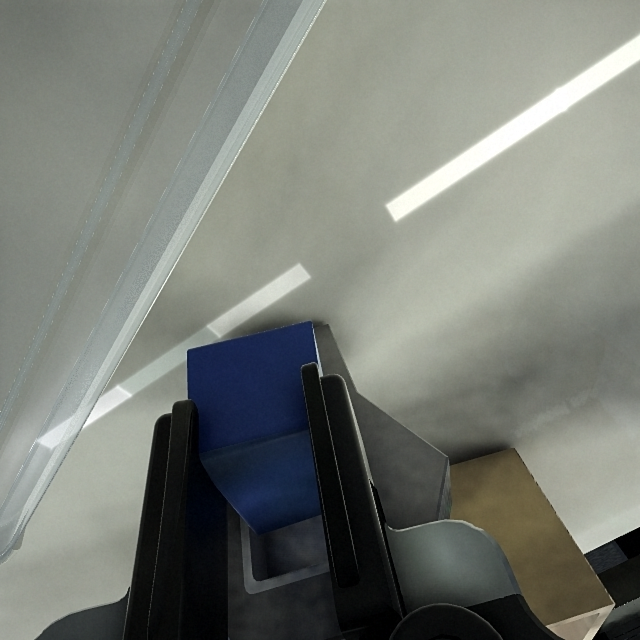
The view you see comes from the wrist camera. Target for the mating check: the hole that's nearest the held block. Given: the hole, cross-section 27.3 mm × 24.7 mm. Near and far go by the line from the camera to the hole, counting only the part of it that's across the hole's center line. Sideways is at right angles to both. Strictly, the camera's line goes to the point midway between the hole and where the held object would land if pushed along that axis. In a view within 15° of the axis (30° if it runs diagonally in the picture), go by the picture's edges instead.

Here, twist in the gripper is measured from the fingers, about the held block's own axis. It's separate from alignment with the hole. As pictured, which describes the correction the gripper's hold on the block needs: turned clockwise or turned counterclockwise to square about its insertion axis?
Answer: It needs to be turned clockwise.
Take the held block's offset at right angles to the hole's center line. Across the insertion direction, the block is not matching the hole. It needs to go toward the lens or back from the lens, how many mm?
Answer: Toward the lens, 5.1 mm.
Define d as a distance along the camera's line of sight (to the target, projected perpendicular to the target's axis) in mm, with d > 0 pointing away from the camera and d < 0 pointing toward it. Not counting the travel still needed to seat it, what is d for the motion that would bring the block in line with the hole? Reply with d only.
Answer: -5.1
